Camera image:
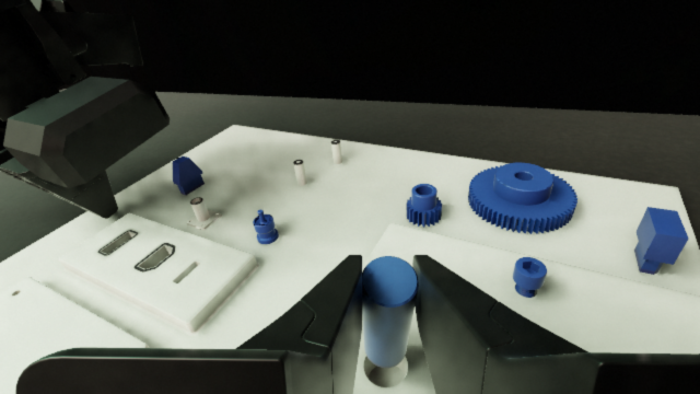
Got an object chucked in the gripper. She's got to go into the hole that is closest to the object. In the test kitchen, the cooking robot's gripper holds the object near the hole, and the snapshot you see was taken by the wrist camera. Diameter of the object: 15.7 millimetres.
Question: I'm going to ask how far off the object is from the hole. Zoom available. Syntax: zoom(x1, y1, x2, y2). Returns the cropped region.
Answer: zoom(250, 124, 520, 394)
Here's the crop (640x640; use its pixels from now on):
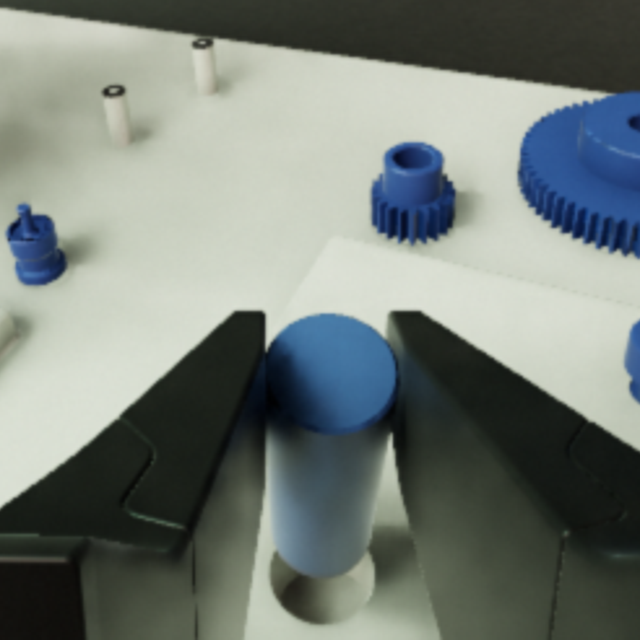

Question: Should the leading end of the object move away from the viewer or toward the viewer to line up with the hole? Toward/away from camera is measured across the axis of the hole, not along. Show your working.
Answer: Leading end at (320, 526), hole at (321, 571)
Gap along the axis ≈ 10.4 mm
Pushed straight in, it lands at (323, 563)
Its miss has a component of 8.6 px away from the viewer
Scale that way ≈ 5.84 px/mm
Offset = 8.6 / 5.84 = 1.5 mm
Answer: toward

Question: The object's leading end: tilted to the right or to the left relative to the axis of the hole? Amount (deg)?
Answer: left, 3 deg

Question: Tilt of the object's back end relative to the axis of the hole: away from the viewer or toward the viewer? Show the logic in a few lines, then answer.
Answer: Leading end at (320, 526)
30 mm back along its center line: (326, 442)
If it were straight, that would be at (311, 401)
The difference has a component of 38.5 px toward the viewer
At about 6.07 px/mm, that's 38.5 / 6.07 = 6.3 mm
Its back end leans asin(6.3 / 30) = 12° that way, so its leading end points away from the viewer
Answer: toward
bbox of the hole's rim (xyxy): [270, 524, 373, 623]
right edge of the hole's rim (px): (373, 569)
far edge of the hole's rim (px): (318, 524)
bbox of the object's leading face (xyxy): [270, 478, 371, 579]
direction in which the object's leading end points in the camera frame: [0.05, 0.68, 0.73]
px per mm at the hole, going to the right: 6.2
